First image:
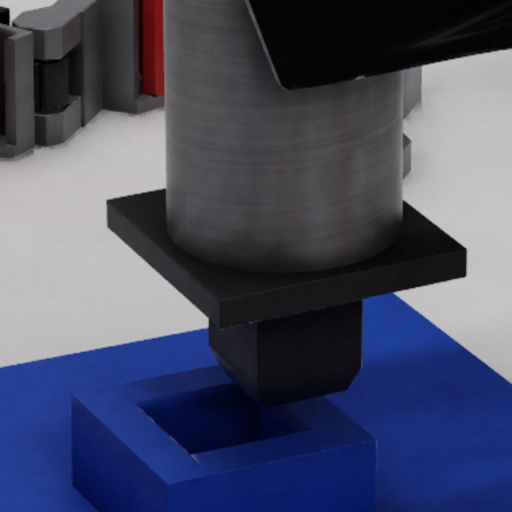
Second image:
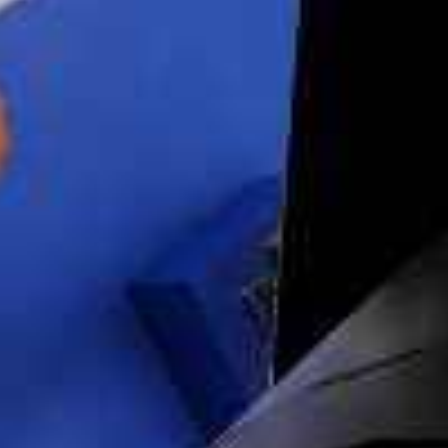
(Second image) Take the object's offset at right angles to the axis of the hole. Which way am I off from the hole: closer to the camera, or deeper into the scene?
Closer to the camera.
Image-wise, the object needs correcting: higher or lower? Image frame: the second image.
Lower
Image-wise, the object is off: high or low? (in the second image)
High
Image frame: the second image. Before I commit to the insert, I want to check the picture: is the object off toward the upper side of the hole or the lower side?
It's off toward the upper side in the picture.
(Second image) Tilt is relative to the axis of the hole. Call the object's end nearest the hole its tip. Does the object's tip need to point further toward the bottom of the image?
No
